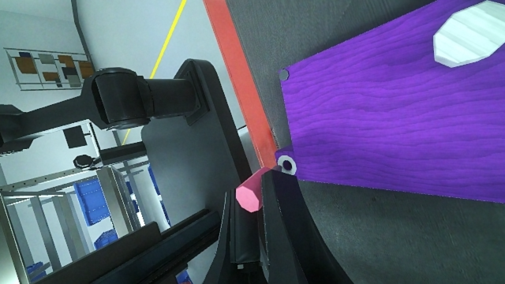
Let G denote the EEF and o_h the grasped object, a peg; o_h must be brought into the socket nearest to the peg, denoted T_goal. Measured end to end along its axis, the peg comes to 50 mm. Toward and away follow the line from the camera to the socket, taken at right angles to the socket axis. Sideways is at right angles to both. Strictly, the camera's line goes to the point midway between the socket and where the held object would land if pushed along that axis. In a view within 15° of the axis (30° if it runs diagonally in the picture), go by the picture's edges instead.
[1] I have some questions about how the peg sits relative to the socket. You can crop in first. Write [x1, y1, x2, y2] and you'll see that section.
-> [230, 110, 330, 210]
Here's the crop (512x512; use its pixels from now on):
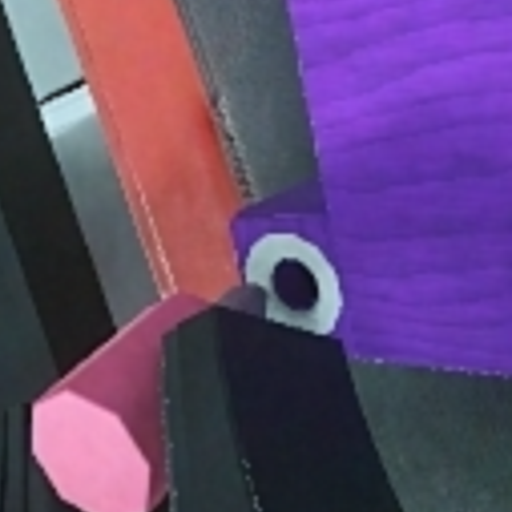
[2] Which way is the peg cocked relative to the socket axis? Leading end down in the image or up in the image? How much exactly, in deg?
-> up, 9 deg
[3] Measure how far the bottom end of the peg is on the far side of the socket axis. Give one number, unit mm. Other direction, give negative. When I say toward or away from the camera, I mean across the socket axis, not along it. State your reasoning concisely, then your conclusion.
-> Leading end at (257, 293), socket at (291, 287)
Gap along the axis ≈ 3.5 mm
Pushed straight in, it lands at (269, 287)
Its miss has a component of 18.4 px farther from the camera
Scale that way ≈ 4.36 px/mm
Offset = 18.4 / 4.36 = 4.2 mm
Answer: 4.2
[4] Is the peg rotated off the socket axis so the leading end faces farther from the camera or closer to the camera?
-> farther
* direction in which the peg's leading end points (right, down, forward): [0.56, -0.32, 0.76]
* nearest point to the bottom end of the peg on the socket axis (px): (279, 294)
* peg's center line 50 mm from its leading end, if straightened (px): (38, 419)
